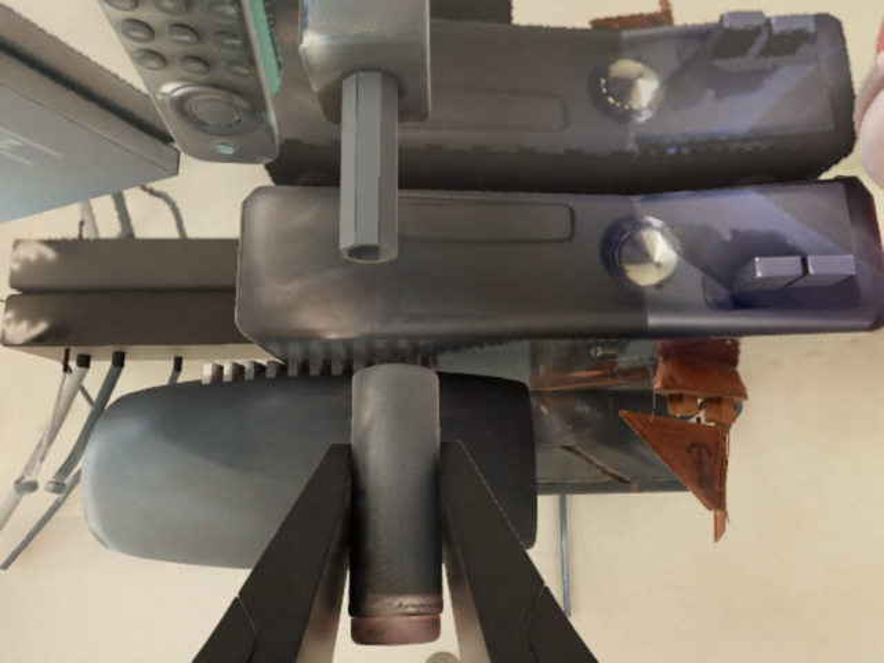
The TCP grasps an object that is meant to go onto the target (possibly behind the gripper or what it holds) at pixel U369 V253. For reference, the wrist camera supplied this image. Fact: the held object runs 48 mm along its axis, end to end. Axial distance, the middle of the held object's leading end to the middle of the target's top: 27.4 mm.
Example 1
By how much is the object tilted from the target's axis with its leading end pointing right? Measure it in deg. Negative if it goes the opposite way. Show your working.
Leading end at x=395, y=379
30 mm back along its center line: x=395, y=535
If it were straight, that would be at x=396, y=535
The difference has a component of 1.0 px left
At about 5.4 px/mm, that's 1.0 / 5.4 = 0.2 mm
Its rear end leans asin(0.2 / 30) = 0° that way
Answer: 0
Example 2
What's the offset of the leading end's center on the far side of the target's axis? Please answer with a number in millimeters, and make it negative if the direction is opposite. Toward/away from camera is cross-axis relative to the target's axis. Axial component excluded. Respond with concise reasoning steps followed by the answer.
Leading end at x=395, y=379, target at x=369, y=253
Gap along the axis ≈ 27.4 mm
Pushed straight on, it lands at x=395, y=249
Its miss has a component of 4.4 px closer to the camera
Scale that way ≈ 1.58 px/mm
Offset = 4.4 / 1.58 = 2.8 mm
Answer: -2.8
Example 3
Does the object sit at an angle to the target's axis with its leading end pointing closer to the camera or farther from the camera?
farther
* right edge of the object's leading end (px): x=438, y=379
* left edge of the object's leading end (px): x=352, y=379
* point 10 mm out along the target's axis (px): x=368, y=298
